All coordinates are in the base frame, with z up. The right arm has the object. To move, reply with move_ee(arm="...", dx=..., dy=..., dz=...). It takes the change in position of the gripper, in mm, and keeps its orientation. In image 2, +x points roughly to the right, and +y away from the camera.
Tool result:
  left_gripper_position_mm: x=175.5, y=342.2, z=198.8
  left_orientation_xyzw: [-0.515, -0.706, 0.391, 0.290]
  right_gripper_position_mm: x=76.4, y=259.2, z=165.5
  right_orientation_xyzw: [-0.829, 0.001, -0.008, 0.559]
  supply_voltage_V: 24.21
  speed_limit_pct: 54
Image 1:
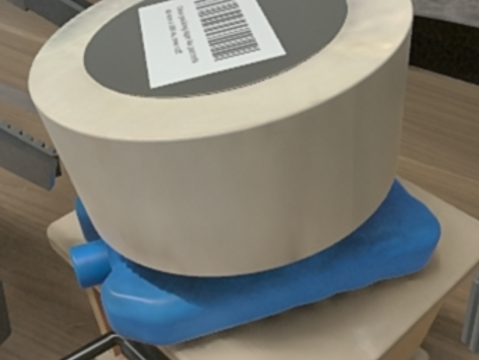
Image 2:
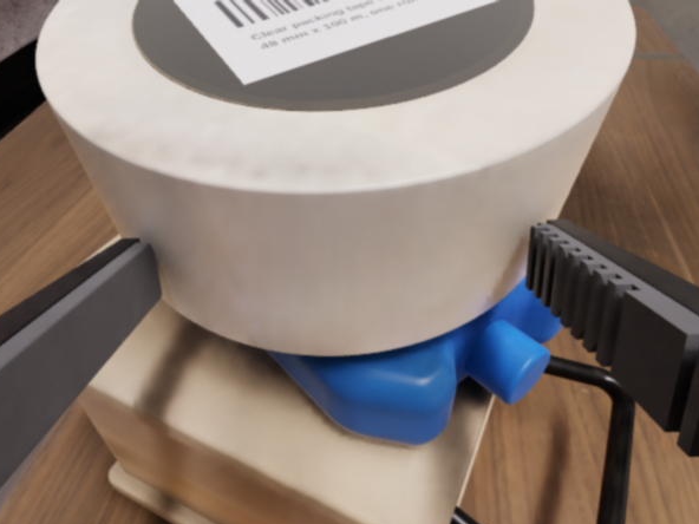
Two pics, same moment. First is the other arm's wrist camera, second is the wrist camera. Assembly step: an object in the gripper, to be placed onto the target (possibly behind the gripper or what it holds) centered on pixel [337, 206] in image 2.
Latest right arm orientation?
[-0.829, 0.001, -0.008, 0.559]

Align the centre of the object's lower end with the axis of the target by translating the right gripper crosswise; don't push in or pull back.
move_ee(arm="right", dx=0.2, dy=6.3, dz=0.0)
